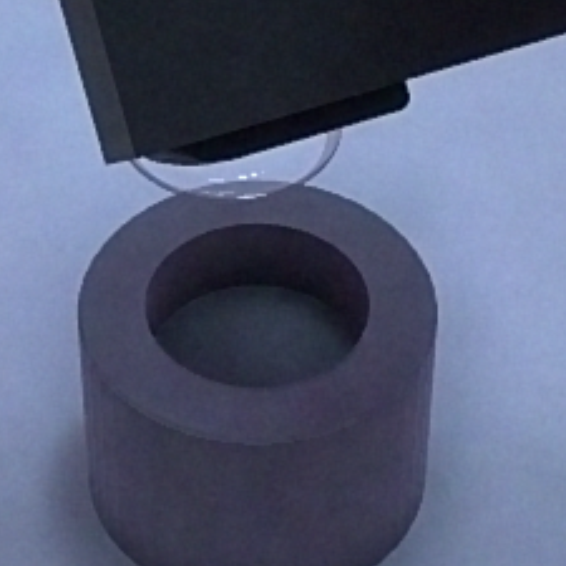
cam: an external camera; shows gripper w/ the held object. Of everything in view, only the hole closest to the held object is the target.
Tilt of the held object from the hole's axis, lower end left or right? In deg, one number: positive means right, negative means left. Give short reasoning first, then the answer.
Lower end at (228, 133)
10 mm back along its center line: (229, 60)
If it were straight, that would be at (228, 62)
The difference has a component of 1.1 px right
At about 9.7 px/mm, that's 1.1 / 9.7 = 0.1 mm
Its rear end leans asin(0.1 / 10) = 1° that way, so its lower end points left
=> -1
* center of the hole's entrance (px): (256, 303)
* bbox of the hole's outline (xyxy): [145, 223, 369, 387]
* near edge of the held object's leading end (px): (228, 210)
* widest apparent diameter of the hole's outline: 225 px
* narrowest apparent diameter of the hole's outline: 164 px
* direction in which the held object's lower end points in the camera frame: [0.02, 0.72, 0.70]
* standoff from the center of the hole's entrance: 26.9 mm
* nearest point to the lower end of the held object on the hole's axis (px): (257, 129)
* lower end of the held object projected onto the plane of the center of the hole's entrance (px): (229, 307)
